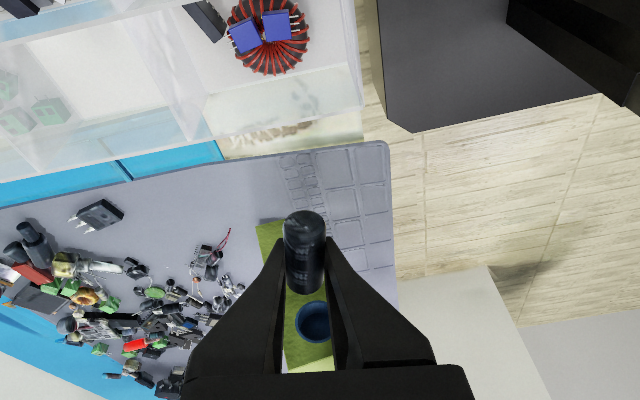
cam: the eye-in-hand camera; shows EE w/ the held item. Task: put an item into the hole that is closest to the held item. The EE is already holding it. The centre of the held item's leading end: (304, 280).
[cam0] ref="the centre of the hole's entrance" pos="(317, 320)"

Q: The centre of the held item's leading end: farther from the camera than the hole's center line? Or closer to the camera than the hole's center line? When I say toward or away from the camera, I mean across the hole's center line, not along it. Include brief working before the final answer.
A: Leading end at (304, 280), hole at (317, 320)
Gap along the axis ≈ 15.7 mm
Pushed straight in, it lands at (307, 296)
Its miss has a component of 25.3 px farther from the camera
Scale that way ≈ 1.76 px/mm
Offset = 25.3 / 1.76 = 14.4 mm
Answer: farther
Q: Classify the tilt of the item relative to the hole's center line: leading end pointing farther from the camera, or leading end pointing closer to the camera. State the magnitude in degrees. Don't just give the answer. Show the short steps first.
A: Leading end at (304, 280)
30 mm back along its center line: (304, 239)
If it were straight, that would be at (299, 244)
The difference has a component of 4.2 px farther from the camera
At about 1.74 px/mm, that's 4.2 / 1.74 = 2.4 mm
Its tail end leans asin(2.4 / 30) = 5° that way, so its leading end points closer to the camera
Answer: 5° closer
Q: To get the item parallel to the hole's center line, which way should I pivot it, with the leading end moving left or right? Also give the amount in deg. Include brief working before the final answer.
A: Leading end at (304, 280)
30 mm back along its center line: (304, 239)
If it were straight, that would be at (299, 244)
The difference has a component of 5.6 px right
At about 2.23 px/mm, that's 5.6 / 2.23 = 2.5 mm
Its tail end leans asin(2.5 / 30) = 5° that way, so its leading end points left
Answer: 5° right
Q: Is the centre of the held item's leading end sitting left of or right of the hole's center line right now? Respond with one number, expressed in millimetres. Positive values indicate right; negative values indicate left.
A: -3.3
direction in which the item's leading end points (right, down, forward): [-0.02, 0.77, 0.63]
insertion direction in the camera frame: [0.05, 0.71, 0.70]
